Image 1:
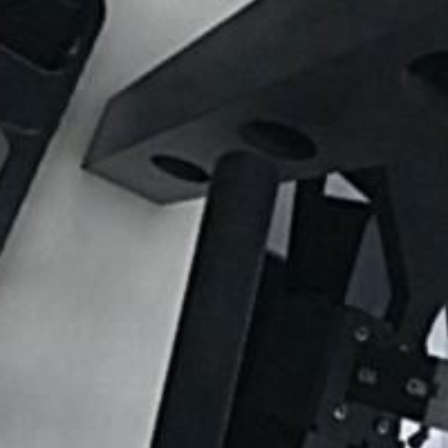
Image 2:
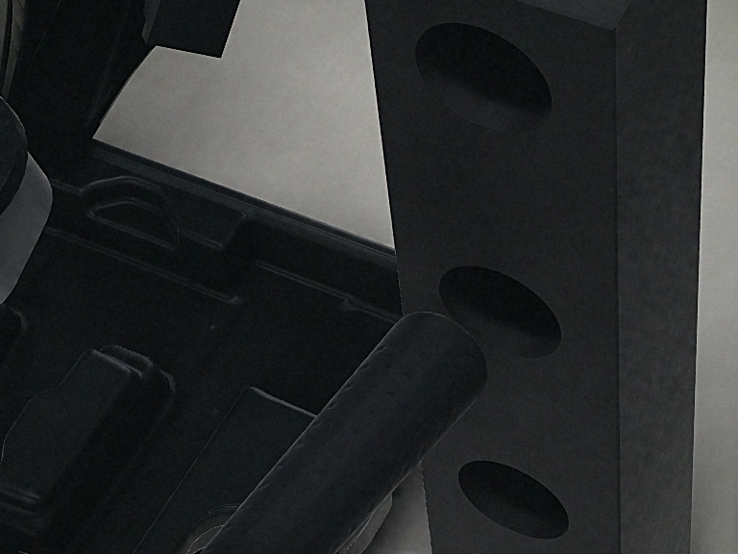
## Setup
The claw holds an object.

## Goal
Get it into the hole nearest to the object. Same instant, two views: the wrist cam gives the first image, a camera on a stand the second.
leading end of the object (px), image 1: (248, 168)
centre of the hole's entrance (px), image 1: (277, 141)
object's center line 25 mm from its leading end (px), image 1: (233, 234)
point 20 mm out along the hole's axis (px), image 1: (259, 195)
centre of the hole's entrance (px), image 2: (500, 312)
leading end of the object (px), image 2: (443, 353)
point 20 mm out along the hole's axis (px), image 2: (456, 386)
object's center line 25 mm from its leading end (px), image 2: (380, 424)
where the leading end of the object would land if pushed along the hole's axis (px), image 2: (471, 306)
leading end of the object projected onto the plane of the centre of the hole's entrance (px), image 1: (259, 133)
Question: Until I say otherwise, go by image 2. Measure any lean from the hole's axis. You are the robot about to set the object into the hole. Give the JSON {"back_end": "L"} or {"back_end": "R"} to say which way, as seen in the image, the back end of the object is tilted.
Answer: {"back_end": "L"}
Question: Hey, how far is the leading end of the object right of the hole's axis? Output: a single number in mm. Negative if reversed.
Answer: -6
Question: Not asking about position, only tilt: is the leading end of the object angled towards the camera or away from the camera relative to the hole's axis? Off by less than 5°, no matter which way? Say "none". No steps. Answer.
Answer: away
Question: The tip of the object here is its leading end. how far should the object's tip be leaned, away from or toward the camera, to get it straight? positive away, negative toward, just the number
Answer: -13°
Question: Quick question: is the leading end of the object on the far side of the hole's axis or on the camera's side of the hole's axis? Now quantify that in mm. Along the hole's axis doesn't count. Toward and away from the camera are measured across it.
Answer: 4 mm to the far side
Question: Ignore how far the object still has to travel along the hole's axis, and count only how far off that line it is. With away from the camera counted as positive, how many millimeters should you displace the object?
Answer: -4 mm
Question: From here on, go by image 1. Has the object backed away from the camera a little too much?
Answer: No
